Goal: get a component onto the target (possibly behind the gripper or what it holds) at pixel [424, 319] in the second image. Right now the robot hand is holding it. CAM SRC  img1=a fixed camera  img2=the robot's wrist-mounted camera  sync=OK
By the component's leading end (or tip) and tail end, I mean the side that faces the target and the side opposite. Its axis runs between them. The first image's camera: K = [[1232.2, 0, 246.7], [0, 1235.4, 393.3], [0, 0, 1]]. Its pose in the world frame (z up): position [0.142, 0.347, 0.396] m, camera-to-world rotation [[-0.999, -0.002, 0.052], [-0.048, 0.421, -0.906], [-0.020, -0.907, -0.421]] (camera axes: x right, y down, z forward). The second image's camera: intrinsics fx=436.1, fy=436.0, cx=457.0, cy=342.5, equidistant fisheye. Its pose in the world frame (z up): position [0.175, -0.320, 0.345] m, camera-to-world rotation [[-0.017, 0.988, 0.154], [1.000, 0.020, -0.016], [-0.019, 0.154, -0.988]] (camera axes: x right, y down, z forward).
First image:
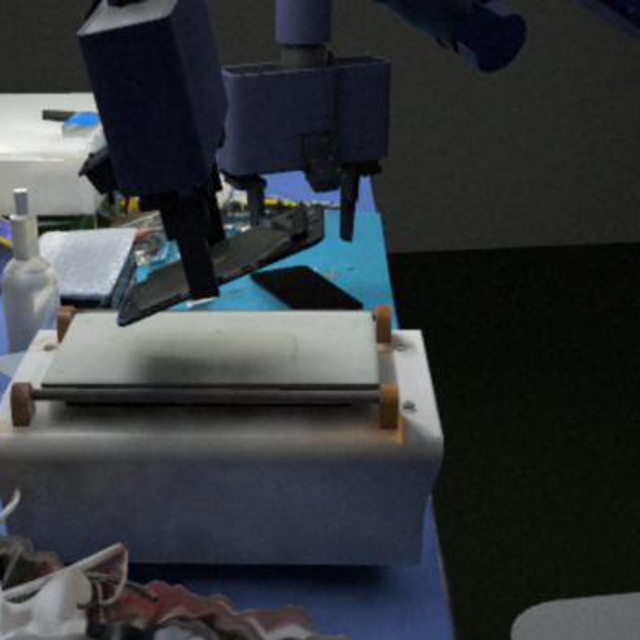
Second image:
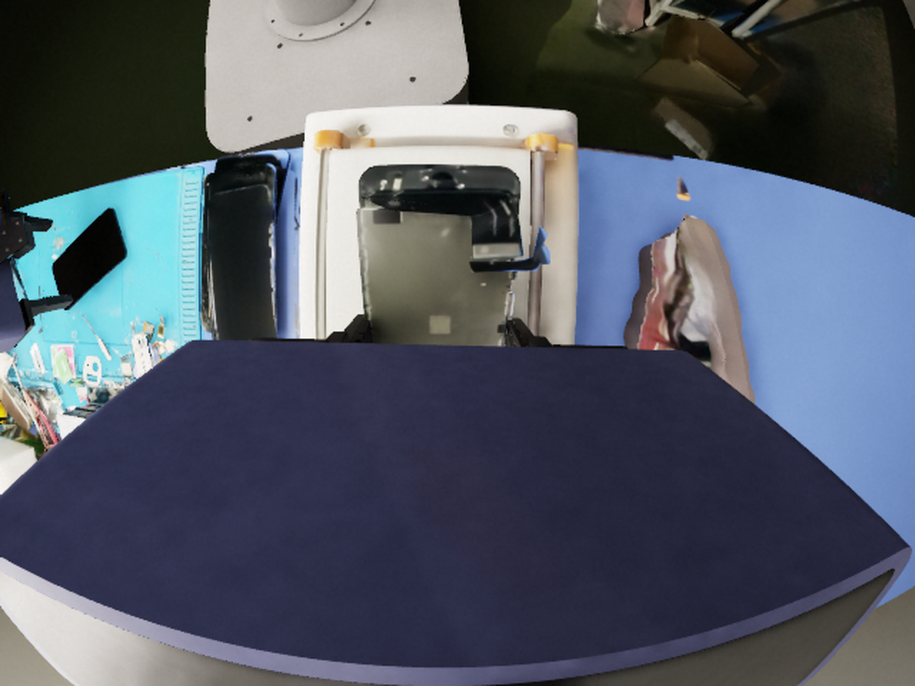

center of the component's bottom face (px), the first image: (222, 267)
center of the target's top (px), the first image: (216, 345)
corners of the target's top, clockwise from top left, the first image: (74, 311), (373, 311), (382, 383), (39, 383)
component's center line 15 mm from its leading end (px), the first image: (210, 245)
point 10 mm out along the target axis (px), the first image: (216, 329)
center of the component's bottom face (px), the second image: (438, 319)
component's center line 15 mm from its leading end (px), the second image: (438, 338)
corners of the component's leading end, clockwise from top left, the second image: (358, 164), (521, 166), (495, 430), (380, 429)
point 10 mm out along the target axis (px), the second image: (423, 321)
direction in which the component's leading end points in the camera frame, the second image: [-0.03, -0.55, 0.83]
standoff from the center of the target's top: 53 mm
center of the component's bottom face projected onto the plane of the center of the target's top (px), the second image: (444, 309)
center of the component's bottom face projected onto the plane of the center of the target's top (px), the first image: (224, 351)
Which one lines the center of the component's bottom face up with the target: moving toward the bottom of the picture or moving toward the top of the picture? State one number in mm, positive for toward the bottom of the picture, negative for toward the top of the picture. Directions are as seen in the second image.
5
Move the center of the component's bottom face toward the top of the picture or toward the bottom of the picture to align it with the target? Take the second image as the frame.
down
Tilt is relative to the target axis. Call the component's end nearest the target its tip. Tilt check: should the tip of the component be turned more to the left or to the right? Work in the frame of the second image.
right
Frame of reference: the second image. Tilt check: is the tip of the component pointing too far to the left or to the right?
left
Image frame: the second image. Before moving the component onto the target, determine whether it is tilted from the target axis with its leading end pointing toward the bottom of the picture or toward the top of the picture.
up
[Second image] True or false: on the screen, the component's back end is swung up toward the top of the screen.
False
